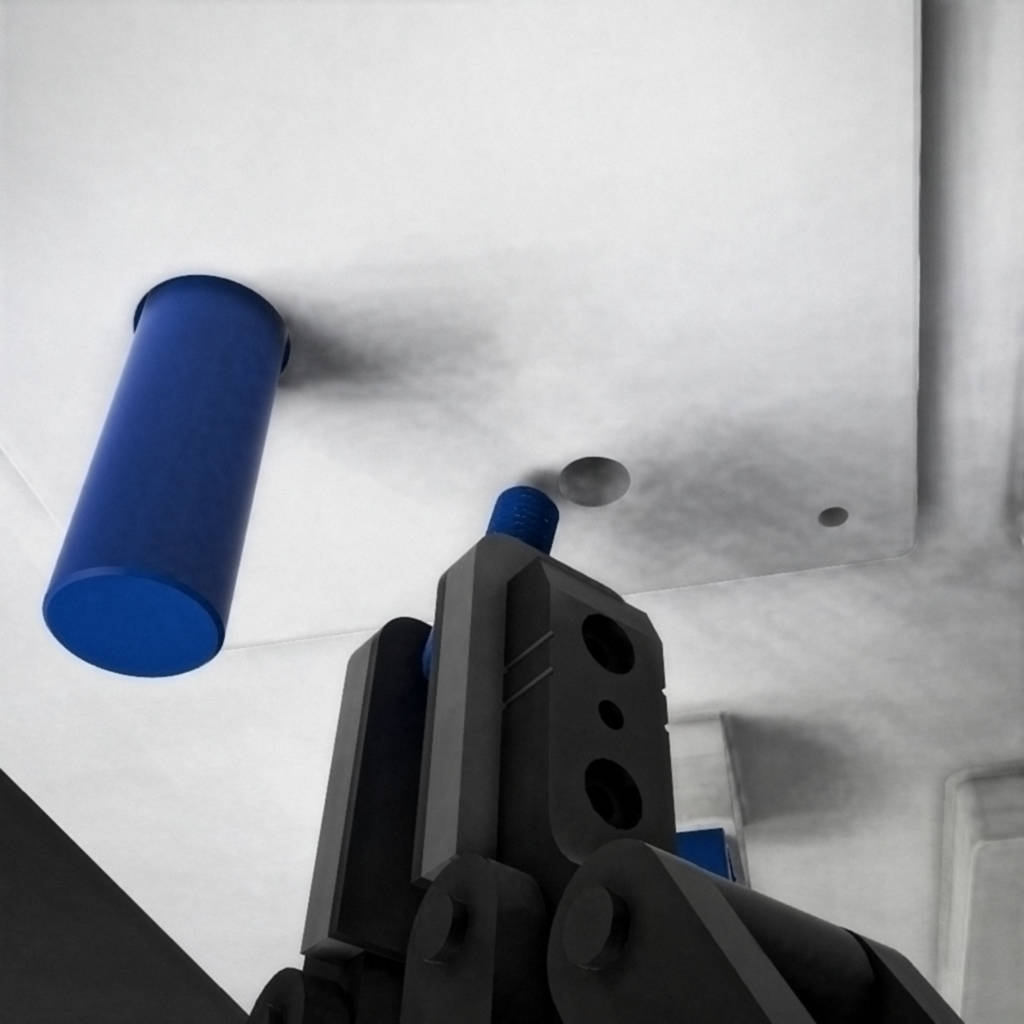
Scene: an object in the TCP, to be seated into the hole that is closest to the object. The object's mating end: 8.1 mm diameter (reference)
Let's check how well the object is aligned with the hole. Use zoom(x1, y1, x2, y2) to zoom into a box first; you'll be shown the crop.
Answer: zoom(330, 370, 640, 680)
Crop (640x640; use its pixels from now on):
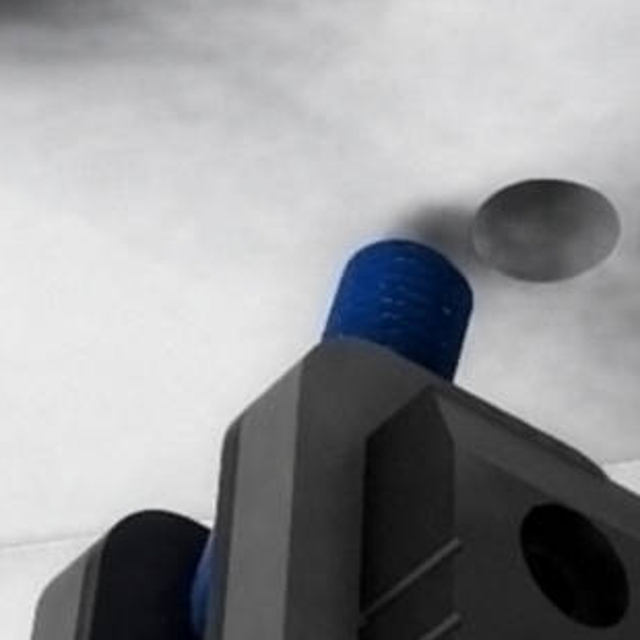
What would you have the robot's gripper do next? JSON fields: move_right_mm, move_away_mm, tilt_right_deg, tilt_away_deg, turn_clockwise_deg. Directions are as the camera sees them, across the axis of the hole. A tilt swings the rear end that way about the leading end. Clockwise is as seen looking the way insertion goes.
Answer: {"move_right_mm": 8.4, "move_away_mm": 0.3, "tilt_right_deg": 10, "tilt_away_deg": 8, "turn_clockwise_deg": 0}
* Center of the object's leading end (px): (408, 289)
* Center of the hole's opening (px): (545, 232)
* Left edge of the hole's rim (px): (472, 234)
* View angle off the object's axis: 40 degrees
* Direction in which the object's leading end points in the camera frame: [0.19, -0.62, 0.76]
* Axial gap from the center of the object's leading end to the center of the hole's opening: 4.7 mm
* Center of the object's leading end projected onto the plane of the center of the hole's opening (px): (408, 232)
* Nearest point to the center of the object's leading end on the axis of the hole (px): (548, 289)
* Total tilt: 13 degrees
